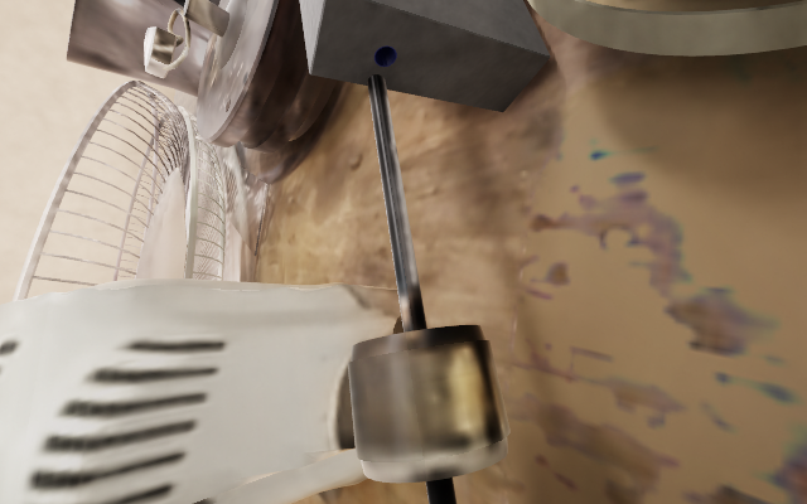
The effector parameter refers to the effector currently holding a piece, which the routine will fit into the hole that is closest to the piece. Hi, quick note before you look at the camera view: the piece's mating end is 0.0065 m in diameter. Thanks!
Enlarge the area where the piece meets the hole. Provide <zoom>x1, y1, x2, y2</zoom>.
<zoom>310, 10, 440, 140</zoom>
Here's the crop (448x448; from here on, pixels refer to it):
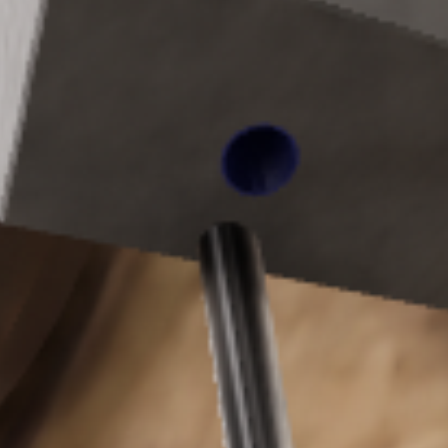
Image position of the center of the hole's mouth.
(259,161)
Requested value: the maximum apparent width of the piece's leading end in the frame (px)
63 px
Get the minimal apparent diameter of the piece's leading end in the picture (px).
50 px
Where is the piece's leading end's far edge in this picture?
(233,266)
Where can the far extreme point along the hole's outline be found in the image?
(266,192)
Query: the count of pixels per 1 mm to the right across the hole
9.8
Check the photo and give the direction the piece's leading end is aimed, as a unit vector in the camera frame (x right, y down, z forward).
[-0.15, -0.93, 0.33]
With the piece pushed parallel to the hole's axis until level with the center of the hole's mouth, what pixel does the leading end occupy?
(218,204)
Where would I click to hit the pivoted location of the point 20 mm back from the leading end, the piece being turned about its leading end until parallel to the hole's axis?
(261,391)
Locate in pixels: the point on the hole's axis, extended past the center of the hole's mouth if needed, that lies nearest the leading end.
(269,199)
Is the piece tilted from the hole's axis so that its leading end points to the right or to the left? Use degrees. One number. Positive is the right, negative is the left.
3
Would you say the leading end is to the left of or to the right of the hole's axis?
left
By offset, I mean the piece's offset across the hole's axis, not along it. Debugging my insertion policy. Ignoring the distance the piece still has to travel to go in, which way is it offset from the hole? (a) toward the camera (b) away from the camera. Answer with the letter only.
b
